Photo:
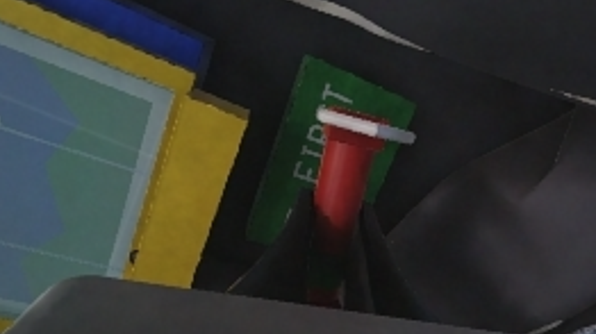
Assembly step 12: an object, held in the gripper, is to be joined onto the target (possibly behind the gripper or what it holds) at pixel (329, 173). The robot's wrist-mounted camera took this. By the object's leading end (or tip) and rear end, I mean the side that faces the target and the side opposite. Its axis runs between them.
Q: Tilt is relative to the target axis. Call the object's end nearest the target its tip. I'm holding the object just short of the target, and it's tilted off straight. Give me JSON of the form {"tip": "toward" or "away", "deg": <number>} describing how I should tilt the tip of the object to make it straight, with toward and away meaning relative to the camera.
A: {"tip": "toward", "deg": 8.7}

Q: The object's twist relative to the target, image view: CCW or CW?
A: CCW

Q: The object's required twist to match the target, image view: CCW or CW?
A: CW

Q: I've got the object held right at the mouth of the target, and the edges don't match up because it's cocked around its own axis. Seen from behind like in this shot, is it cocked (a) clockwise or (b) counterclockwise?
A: b

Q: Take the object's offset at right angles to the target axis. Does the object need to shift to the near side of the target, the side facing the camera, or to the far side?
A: near

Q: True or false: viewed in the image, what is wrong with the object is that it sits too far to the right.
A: False

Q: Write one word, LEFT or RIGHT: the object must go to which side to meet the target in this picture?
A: RIGHT

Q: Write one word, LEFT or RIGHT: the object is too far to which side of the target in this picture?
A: LEFT
